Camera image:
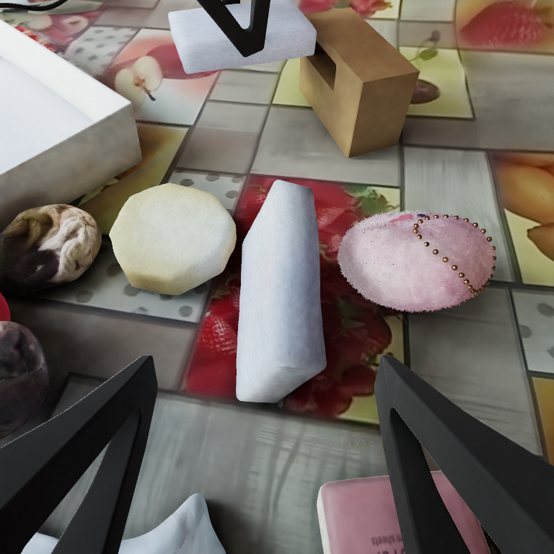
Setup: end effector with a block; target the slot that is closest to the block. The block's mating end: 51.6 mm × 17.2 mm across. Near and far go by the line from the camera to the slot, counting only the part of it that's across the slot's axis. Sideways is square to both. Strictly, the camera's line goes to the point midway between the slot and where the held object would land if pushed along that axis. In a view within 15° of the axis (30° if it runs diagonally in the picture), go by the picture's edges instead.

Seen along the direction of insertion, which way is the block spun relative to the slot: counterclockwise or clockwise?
It's spun clockwise.
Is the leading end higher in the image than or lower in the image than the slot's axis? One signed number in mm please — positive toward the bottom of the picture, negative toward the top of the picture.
-22.3
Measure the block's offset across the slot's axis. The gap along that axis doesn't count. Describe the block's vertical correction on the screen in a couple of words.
Move it down
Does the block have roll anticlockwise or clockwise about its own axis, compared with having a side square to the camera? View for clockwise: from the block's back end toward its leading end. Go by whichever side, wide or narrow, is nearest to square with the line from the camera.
clockwise
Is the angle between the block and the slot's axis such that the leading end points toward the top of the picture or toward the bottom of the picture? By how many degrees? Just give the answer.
down, 1°
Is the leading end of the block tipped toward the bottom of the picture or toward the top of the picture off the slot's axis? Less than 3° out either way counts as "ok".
ok
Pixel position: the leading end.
(303, 25)
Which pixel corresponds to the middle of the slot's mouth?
(319, 59)
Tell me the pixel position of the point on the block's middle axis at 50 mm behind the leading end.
(234, 34)
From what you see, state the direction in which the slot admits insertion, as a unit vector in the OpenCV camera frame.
[0.94, -0.27, 0.19]
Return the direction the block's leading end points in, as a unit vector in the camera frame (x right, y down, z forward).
[0.94, -0.26, 0.20]
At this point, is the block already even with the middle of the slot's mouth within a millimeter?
no
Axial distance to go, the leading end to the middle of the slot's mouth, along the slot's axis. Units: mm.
6.3 mm
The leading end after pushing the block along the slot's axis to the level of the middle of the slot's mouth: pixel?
(311, 24)
